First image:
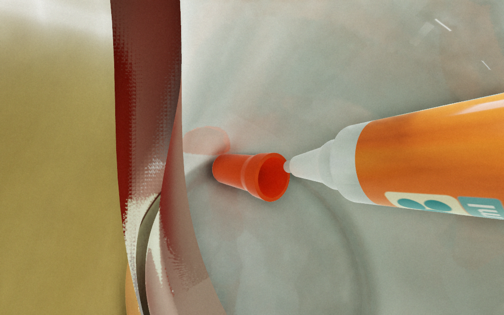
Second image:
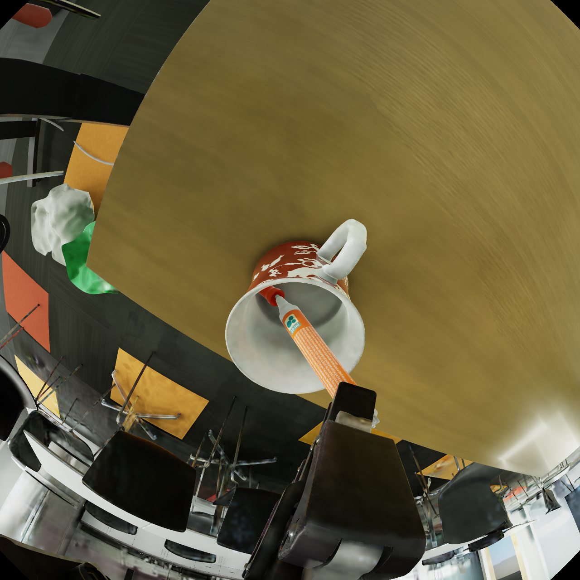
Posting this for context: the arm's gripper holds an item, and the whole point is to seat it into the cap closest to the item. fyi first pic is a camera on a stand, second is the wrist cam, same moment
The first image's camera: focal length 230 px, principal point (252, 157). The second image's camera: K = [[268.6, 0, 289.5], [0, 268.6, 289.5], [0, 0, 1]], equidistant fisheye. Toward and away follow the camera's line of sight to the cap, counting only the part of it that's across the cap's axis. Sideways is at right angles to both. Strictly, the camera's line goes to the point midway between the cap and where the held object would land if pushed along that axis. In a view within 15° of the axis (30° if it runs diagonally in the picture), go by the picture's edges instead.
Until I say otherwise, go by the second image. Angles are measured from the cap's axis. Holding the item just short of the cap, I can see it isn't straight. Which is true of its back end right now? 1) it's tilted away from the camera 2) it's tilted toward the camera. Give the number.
2
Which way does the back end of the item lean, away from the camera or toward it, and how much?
Toward the camera, 3 degrees.
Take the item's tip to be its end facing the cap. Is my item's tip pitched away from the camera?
Yes.
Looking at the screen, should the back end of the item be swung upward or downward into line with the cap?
upward
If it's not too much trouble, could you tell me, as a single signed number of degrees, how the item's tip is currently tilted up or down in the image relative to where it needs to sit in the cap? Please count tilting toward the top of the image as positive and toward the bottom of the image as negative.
+13°
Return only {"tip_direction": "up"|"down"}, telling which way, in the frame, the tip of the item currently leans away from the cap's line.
{"tip_direction": "up"}
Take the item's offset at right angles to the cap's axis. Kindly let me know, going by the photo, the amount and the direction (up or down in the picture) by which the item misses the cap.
Up, 1.3 mm
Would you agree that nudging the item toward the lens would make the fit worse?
Yes
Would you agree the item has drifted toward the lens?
Yes
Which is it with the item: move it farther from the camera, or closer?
Move it farther from the camera, 4.3 mm.
